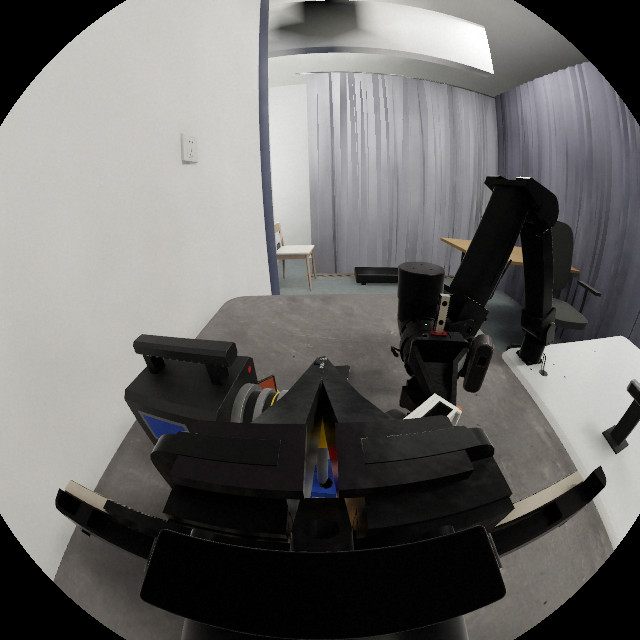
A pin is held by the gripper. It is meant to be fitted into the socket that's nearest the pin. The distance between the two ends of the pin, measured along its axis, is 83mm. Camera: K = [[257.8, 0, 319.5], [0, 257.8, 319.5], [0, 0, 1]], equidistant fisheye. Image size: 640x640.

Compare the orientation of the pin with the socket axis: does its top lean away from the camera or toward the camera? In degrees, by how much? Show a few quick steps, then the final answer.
If it were straight, the pin would be seen about 26° from end-on
It's seen about 29° from end-on
Its top leans 29 - 26 = 3° away from the camera, so its lower end points toward the camera
=> 3° away

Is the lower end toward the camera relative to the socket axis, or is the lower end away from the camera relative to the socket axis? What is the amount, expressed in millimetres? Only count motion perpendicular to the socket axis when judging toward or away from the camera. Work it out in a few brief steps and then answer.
Lower end at [322, 481], socket at [326, 483]
Gap along the axis ≈ 1.0 mm
Pushed straight in, it lands at [322, 482]
Its miss has a component of 1.0 px away from the camera
Scale that way ≈ 1.22 px/mm
Offset = 1.0 / 1.22 = 0.8 mm
=> 0.8 mm away
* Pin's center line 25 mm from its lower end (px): [322, 463]
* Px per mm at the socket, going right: 1.5
